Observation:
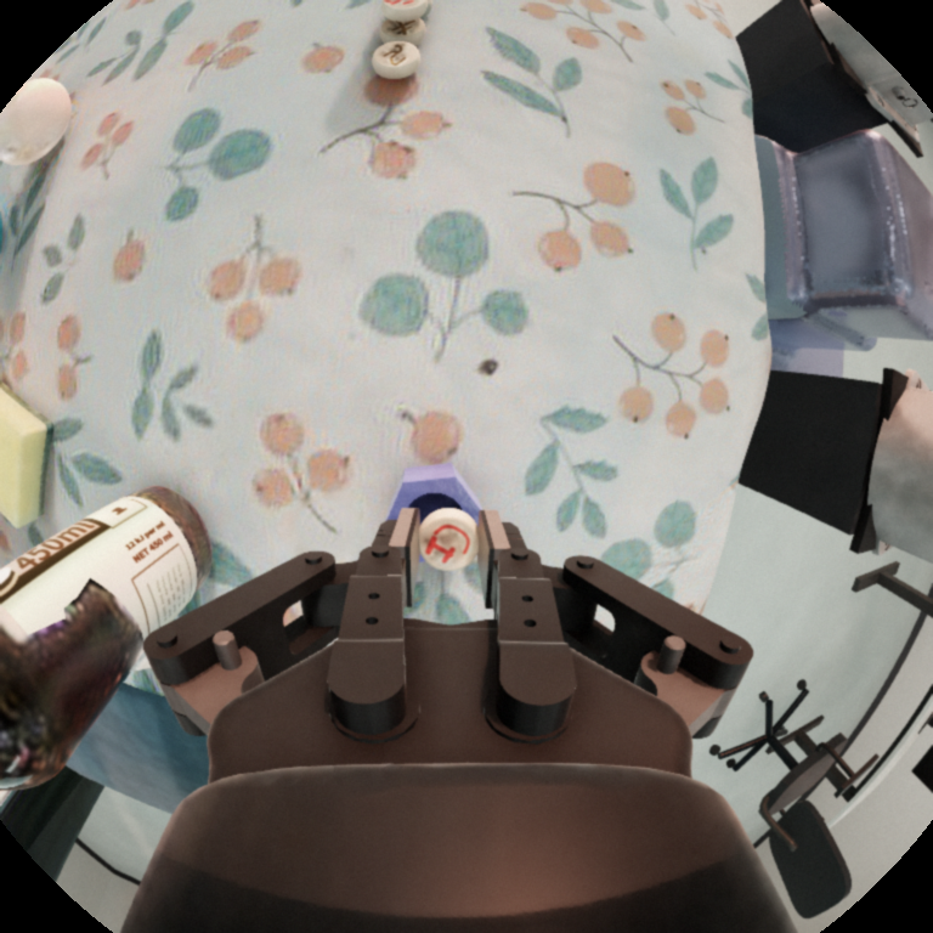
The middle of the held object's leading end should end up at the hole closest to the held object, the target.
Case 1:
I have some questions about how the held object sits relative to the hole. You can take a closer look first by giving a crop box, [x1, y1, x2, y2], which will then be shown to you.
[370, 450, 500, 580]
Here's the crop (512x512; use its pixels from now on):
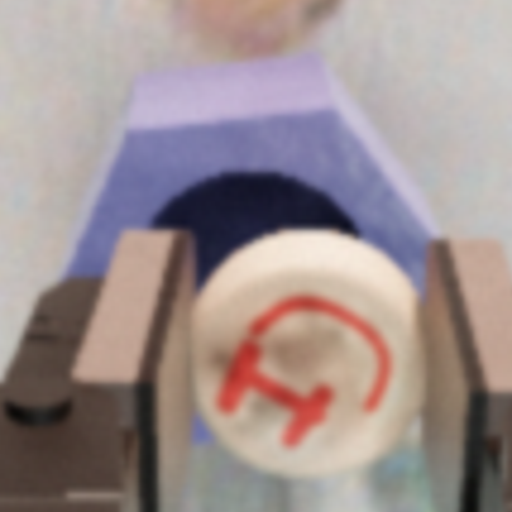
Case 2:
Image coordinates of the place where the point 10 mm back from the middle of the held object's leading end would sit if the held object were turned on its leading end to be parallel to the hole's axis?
[316, 376]
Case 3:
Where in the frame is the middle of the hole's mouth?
[251, 283]
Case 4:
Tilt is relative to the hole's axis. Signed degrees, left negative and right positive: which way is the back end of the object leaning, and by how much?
-5°
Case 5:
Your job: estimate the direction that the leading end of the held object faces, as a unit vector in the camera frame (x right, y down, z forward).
[-0.03, -0.24, 0.97]
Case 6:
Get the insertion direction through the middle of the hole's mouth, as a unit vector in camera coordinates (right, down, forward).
[-0.11, -0.24, 0.96]
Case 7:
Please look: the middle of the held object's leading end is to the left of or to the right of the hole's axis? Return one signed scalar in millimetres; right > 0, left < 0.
5.3
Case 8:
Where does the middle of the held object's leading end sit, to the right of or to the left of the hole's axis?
Right
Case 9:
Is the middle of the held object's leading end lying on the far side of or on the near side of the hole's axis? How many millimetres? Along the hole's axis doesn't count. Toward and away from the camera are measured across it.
Far side, 1.3 mm
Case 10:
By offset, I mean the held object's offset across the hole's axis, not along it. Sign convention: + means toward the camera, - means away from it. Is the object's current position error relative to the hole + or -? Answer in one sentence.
The error is -.
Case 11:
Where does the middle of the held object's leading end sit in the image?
[309, 334]
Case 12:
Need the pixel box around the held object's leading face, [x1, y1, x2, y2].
[194, 226, 425, 436]
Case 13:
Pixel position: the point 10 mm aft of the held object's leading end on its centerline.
[308, 376]
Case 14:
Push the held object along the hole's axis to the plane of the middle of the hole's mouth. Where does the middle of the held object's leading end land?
[301, 288]
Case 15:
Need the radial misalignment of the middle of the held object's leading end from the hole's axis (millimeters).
5.4 mm
